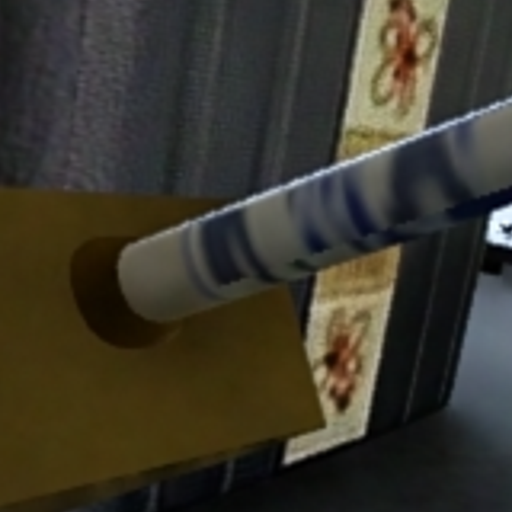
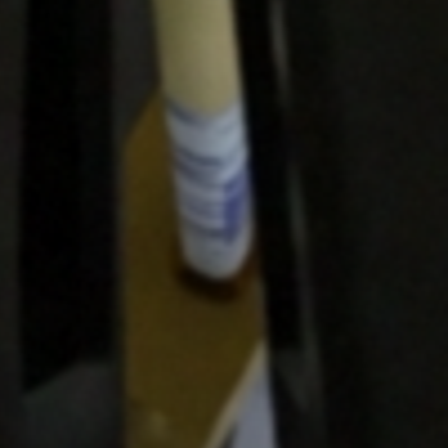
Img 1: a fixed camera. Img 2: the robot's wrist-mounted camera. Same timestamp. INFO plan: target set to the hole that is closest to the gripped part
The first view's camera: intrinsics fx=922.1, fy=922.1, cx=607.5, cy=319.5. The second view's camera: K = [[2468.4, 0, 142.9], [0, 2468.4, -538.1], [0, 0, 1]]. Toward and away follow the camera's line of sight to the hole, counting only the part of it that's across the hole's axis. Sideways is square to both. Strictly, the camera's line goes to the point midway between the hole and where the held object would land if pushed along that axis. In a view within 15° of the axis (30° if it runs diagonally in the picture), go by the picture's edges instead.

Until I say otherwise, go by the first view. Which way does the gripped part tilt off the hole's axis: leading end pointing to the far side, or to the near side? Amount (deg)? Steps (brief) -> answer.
If it were straight, the gripped part would be seen about 40° from end-on
It's seen about 46° from end-on
Its rear end leans 46 - 40 = 6° to the far side, so its leading end points to the near side
Answer: Near side, 6°
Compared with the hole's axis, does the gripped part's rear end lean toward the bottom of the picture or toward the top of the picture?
Down
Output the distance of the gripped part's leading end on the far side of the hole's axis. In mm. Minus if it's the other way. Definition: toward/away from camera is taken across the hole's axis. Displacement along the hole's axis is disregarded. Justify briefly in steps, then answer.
The first view: leading end at (148, 284), hole at (129, 291)
The second view: leading end at (216, 245), hole at (215, 254)
Let g be the gap along the axis, d the offset away from the first view's camera, and s the offset downward in the first view
s ≈ 0.1 mm
In the first view it looks 1.5 mm out along the axis: 0.63 g + 0.78 d = 1.5
In the second view it looks 1.0 mm out along the axis: 0.27 g - 0.96 d - 0.1 s = 1.0
Solving: g = 2.7 mm, d = -0.3 mm
Answer: -0.3
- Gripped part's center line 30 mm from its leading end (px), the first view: (468, 170)
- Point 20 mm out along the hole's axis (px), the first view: (302, 209)
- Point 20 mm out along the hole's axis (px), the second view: (230, 199)
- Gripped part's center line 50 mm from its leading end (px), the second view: (208, 131)
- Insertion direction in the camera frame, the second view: [-0.05, 0.54, 0.84]
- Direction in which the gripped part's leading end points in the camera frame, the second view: [0.04, 0.48, 0.88]
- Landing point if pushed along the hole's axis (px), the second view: (214, 251)
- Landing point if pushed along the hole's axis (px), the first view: (128, 294)
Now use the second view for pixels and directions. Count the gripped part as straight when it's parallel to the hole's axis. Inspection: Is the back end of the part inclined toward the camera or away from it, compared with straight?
The back end is inclined 6° toward the camera.
